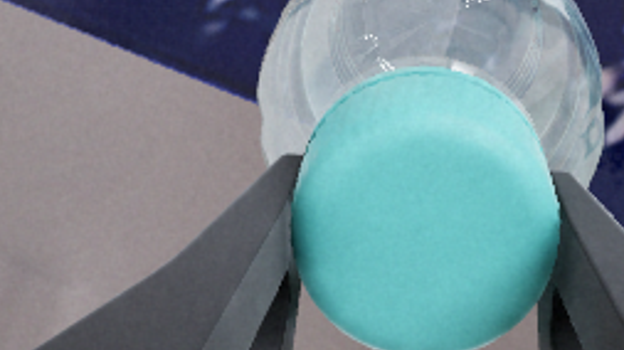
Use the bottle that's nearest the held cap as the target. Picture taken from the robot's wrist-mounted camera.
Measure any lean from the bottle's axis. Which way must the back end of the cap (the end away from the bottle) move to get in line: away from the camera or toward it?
Toward it
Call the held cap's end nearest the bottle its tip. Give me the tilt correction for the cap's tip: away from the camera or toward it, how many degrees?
Away from the camera, 6.4°
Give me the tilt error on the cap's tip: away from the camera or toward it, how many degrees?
Toward the camera, 6.4°
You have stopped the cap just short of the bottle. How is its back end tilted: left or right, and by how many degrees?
Right, 2.3°
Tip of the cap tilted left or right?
Left
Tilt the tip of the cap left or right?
Right
